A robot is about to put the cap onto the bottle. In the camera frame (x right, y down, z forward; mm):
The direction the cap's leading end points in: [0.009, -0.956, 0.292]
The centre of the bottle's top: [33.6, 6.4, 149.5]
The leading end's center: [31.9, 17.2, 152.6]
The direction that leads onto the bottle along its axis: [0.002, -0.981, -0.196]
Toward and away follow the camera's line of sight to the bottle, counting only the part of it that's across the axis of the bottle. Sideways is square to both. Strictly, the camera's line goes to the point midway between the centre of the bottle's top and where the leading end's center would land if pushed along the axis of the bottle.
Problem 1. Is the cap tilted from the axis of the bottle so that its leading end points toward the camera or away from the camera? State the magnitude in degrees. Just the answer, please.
away, 28 degrees
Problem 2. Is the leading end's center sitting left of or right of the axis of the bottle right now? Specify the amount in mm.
left, 2 mm
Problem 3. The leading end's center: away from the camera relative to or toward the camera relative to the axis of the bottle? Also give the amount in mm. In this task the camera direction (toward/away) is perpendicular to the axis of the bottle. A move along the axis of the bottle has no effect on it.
away, 1 mm
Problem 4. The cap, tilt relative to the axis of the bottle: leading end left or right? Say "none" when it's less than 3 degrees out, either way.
left
